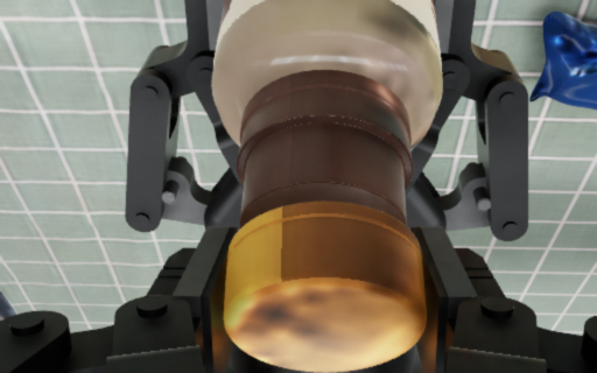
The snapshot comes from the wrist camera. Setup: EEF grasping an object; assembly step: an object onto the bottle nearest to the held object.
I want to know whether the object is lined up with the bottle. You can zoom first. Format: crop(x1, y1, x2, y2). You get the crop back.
crop(110, 23, 460, 373)
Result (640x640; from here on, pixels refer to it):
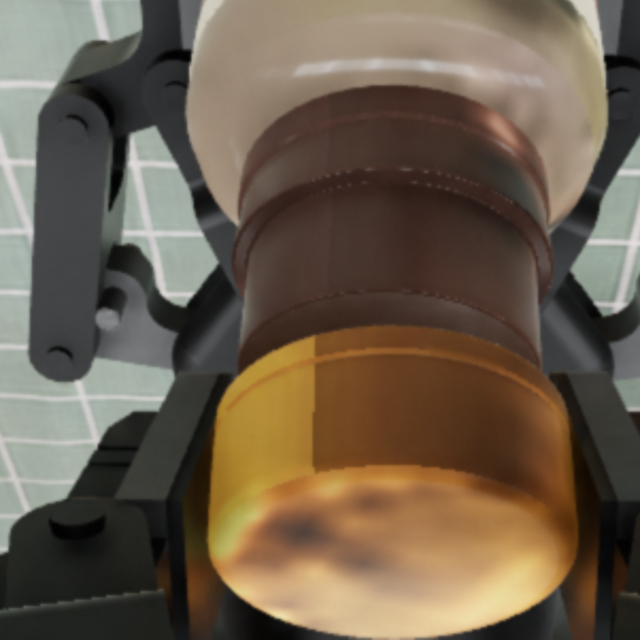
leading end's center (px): [391, 432]
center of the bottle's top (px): [388, 381]
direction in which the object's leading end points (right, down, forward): [0.02, -0.77, 0.63]
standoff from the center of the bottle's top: 0.47 cm
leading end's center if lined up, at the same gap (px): [388, 418]
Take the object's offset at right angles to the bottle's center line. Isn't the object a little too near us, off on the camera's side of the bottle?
No
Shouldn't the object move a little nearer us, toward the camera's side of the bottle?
Yes
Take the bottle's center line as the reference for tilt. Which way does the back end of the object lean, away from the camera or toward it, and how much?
Toward the camera, 3 degrees.
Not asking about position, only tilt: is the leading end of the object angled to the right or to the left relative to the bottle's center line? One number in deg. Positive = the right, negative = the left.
-1
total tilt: 3°
